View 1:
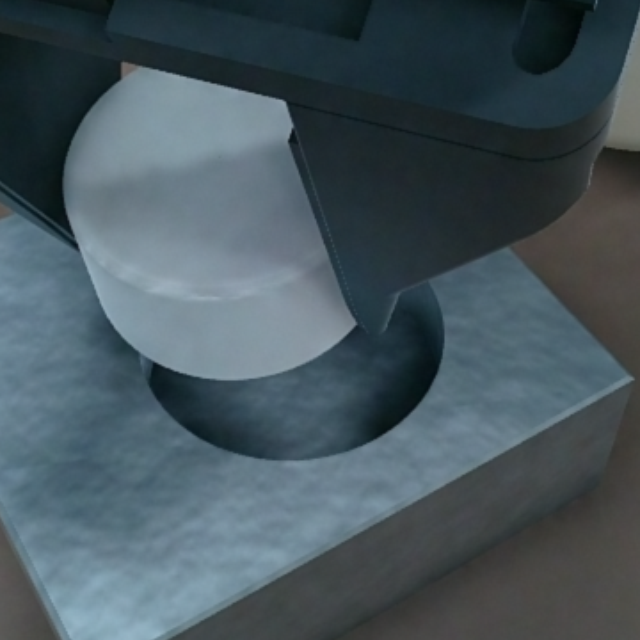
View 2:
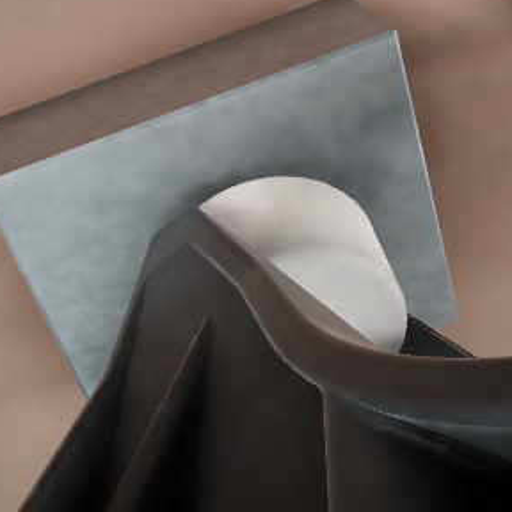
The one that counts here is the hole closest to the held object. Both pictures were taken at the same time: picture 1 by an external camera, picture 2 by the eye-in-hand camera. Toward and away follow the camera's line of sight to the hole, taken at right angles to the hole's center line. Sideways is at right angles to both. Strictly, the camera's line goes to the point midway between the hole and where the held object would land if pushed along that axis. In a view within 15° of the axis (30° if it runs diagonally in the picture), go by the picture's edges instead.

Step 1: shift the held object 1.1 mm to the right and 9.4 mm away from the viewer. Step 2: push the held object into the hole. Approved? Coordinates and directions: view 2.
Not yet. Tilt the held object's back end 7 degrees to the right and 4 degrees toward the viewer, pivoting on its leading end. Then make that move, and guide it straight in.
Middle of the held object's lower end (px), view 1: [239, 250]
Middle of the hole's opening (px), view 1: [290, 329]
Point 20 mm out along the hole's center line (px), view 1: [285, 230]
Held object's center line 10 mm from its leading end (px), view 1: [230, 206]
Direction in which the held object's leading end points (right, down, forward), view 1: [0.08, 0.50, 0.86]
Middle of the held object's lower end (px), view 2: [270, 264]
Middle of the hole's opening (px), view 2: [280, 272]
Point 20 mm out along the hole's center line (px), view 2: [313, 337]
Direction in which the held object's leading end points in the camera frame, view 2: [-0.16, -0.46, 0.87]
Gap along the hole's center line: 8.6 mm
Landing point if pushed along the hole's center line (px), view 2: [258, 240]
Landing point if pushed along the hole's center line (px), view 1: [243, 291]
